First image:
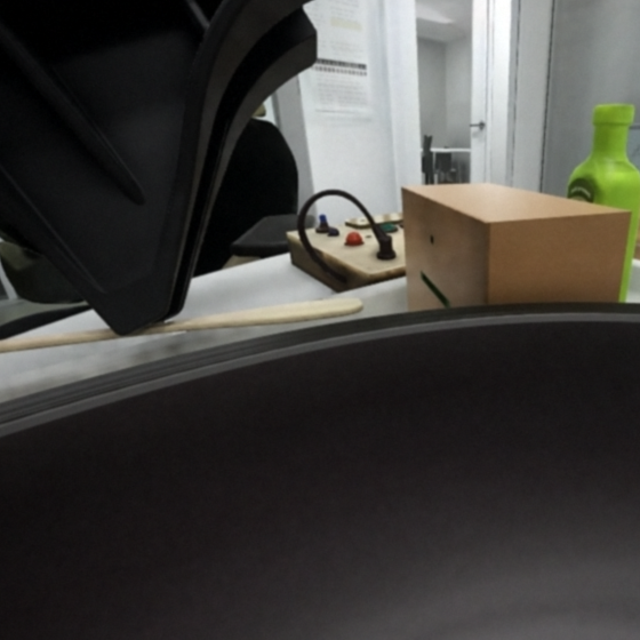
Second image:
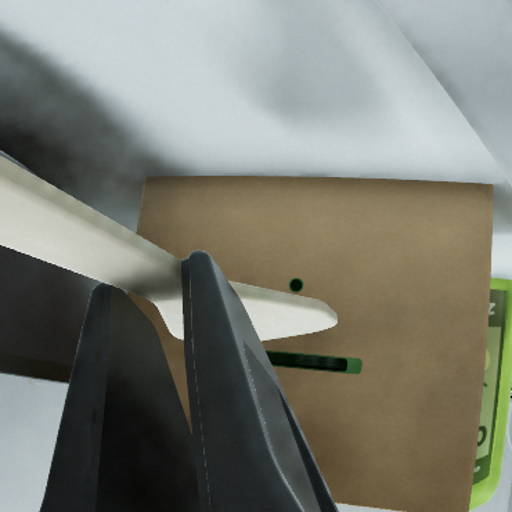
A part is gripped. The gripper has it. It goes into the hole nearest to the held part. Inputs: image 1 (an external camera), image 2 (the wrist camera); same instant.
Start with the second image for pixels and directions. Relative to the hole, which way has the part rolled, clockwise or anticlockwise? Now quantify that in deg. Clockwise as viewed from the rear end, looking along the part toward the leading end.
anticlockwise, 13 deg

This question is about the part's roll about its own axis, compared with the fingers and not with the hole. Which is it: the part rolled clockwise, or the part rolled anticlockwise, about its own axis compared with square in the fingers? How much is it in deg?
clockwise, 7 deg

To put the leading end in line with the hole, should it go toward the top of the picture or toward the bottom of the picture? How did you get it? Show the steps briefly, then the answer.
Leading end at (276, 333), hole at (288, 359)
Gap along the axis ≈ 25.7 mm
Pushed straight in, it lands at (301, 348)
Its miss has a component of 11.3 px toward the top of the picture
Scale that way ≈ 4.11 px/mm
Offset = 11.3 / 4.11 = 2.7 mm
Answer: down

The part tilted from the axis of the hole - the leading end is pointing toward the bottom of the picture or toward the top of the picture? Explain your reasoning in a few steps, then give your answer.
Leading end at (276, 333)
50 mm back along its center line: (190, 293)
If it were straight, that would be at (188, 283)
The difference has a component of 9.8 px toward the bottom of the picture
At about 7.14 px/mm, that's 9.8 / 7.14 = 1.4 mm
Its rear end leans asin(1.4 / 50) = 2° that way, so its leading end points toward the top of the picture
Answer: up
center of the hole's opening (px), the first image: (433, 288)
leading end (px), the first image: (361, 303)
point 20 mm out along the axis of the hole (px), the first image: (378, 296)
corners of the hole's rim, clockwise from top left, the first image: (422, 273), (446, 298), (446, 307), (423, 280)
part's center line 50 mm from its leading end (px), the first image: (192, 323)
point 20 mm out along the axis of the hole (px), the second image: (267, 350)
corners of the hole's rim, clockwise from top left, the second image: (232, 348), (347, 358), (346, 371), (230, 360)
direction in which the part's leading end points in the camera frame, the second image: [0.34, 0.11, 0.93]
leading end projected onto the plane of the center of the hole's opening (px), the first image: (431, 293)

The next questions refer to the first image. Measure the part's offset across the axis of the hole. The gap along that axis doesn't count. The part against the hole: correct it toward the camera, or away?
toward the camera

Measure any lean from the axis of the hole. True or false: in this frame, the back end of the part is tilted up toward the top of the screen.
True
